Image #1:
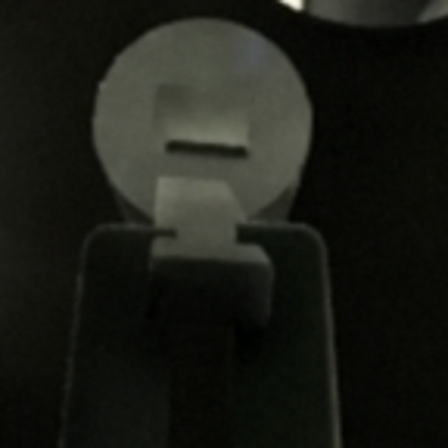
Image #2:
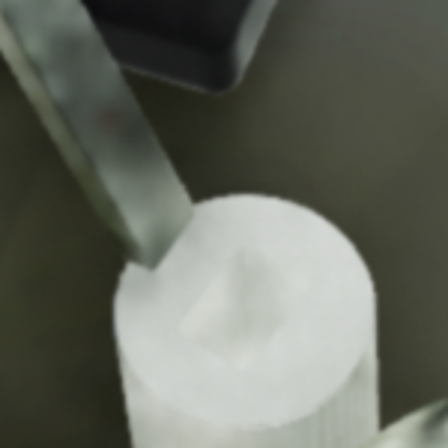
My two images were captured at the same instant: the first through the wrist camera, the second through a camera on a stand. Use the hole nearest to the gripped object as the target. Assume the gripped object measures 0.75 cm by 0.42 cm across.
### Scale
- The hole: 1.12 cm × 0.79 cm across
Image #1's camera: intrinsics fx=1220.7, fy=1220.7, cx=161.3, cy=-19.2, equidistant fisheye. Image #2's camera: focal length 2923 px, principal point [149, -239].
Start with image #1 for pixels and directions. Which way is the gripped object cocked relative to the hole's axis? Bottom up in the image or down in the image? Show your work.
Bottom at [191, 197]
50 mm back along its center line: [206, 273]
If it were straight, that would be at [174, 63]
The difference has a component of 203.8 px down in the image
At about 14.49 px/mm, that's 203.8 / 14.49 = 14.1 mm
Its top leans asin(14.1 / 50) = 16° that way, so its bottom points up in the image
Final answer: up
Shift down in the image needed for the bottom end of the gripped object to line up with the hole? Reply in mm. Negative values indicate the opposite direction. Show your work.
Bottom at [191, 197], hole at [201, 121]
Gap along the axis ≈ 3.6 mm
Pushed straight in, it lands at [192, 203]
Its miss has a component of 82.5 px down in the image
Scale that way ≈ 8.75 px/mm
Offset = 82.5 / 8.75 = 9.4 mm
Final answer: -9.4
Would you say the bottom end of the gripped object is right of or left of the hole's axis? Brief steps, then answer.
Bottom at [191, 197], hole at [201, 121]
Gap along the axis ≈ 3.6 mm
Pushed straight in, it lands at [192, 203]
Its miss has a component of 10.5 px left
Scale that way ≈ 8.98 px/mm
Offset = 10.5 / 8.98 = 1.2 mm
Final answer: left
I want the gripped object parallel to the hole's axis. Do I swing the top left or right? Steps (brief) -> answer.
Bottom at [191, 197]
50 mm back along its center line: [206, 273]
If it were straight, that would be at [174, 63]
The difference has a component of 29.7 px right
At about 14.86 px/mm, that's 29.7 / 14.86 = 2.0 mm
Its top leans asin(2.0 / 50) = 2° that way, so its bottom points left
Final answer: left
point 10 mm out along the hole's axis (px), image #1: [200, 97]
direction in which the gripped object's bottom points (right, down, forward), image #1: [0.00, 0.08, 1.00]
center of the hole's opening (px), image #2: [243, 306]
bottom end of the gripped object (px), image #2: [160, 236]
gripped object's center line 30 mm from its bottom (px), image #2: [49, 41]
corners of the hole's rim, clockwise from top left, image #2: [243, 242], [312, 283], [244, 373], [174, 330]
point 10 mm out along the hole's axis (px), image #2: [238, 253]
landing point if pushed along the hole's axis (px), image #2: [163, 256]
